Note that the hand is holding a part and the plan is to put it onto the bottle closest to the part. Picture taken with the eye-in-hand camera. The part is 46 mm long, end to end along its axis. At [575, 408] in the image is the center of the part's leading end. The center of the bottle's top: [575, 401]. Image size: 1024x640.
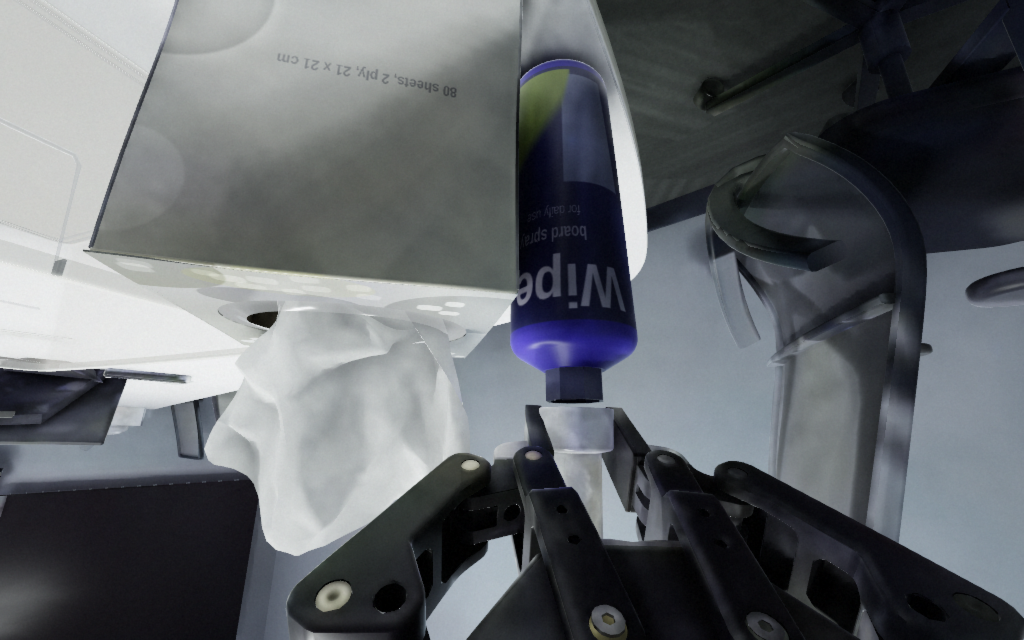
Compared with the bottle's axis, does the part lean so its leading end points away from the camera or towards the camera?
Towards
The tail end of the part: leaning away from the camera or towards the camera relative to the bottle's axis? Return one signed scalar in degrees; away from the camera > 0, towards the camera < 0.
+2
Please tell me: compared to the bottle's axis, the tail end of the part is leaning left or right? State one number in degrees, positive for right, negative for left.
-1
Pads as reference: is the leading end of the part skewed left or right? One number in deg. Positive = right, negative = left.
0
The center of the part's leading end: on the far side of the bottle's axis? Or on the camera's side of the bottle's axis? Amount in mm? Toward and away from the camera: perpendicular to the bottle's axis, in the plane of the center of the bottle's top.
Hard to tell from this view: probably between 8.0 mm to the camera's side and 11.0 mm to the far side. I'd look again from closer, or from another side.
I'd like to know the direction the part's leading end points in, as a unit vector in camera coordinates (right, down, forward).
[0.02, -0.97, 0.24]
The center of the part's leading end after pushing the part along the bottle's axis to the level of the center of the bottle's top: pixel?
[575, 401]
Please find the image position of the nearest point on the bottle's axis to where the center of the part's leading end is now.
[575, 408]
